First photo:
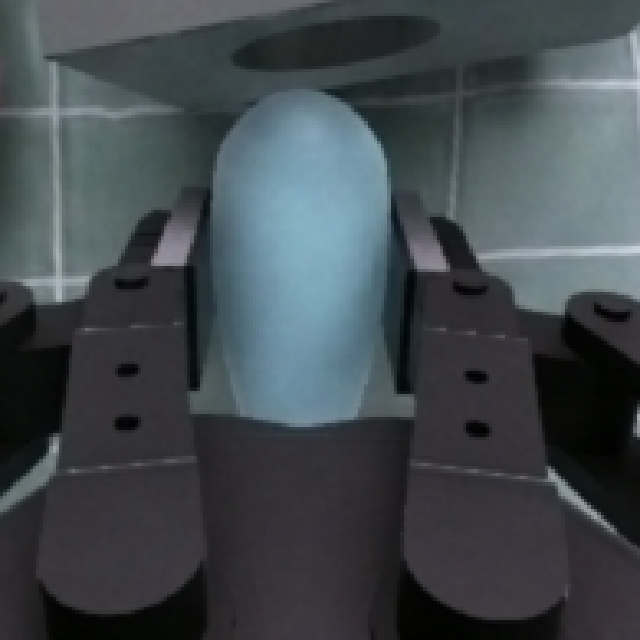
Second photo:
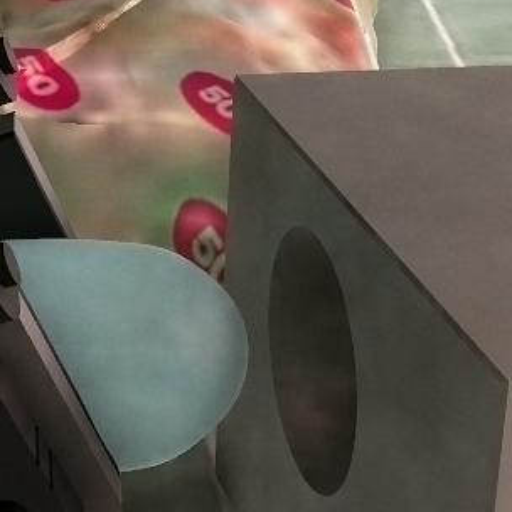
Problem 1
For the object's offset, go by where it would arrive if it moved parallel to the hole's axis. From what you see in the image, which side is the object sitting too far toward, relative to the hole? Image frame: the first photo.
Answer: The left
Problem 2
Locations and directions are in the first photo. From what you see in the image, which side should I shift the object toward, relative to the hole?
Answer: The right
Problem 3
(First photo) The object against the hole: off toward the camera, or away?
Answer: away
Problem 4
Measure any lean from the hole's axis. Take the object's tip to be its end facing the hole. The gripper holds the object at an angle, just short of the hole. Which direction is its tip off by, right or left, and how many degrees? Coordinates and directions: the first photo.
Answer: Right, 8 degrees
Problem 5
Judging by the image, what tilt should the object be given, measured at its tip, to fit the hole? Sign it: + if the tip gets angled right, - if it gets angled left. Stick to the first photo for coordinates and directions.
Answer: -8°
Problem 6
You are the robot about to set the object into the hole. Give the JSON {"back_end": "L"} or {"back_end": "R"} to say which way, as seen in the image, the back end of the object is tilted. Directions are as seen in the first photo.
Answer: {"back_end": "L"}
